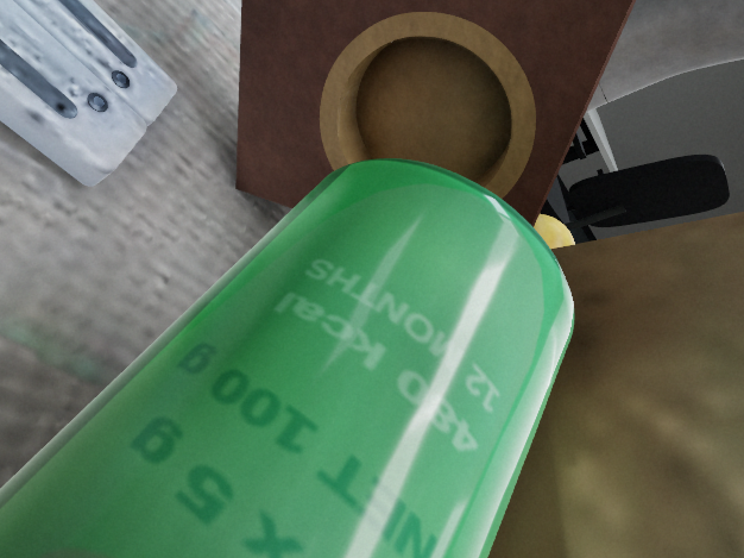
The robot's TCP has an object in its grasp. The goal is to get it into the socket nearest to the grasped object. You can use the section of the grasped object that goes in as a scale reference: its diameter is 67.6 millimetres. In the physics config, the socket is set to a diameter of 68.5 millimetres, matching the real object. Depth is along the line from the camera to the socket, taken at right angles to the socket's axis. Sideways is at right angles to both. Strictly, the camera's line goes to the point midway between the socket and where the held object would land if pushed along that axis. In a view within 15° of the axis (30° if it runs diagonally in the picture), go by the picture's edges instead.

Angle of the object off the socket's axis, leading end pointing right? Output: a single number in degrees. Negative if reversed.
5
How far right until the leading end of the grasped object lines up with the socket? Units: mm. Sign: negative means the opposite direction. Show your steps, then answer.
Leading end at (426, 272), socket at (418, 130)
Gap along the axis ≈ 83.1 mm
Pushed straight in, it lands at (475, 158)
Its miss has a component of 63.5 px right
Scale that way ≈ 2.6 px/mm
Offset = 63.5 / 2.6 = 24.4 mm
=> -24.4
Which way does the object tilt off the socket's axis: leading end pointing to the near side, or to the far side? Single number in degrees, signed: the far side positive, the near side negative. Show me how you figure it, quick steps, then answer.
If it were straight, the object would be seen about 35° from end-on
It's seen about 52° from end-on
Its tail end leans 52 - 35 = 17° to the far side, so its leading end points to the near side
=> -17
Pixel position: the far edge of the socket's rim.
(380, 197)
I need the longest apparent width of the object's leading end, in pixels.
283 px
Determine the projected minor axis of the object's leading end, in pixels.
172 px
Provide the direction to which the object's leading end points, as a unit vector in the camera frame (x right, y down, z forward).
[0.57, -0.61, 0.55]
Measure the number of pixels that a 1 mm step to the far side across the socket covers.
2.5
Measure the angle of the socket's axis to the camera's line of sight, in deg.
21 degrees
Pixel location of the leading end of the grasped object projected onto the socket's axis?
(339, 225)
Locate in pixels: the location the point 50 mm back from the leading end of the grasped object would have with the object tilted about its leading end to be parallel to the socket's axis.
(355, 435)
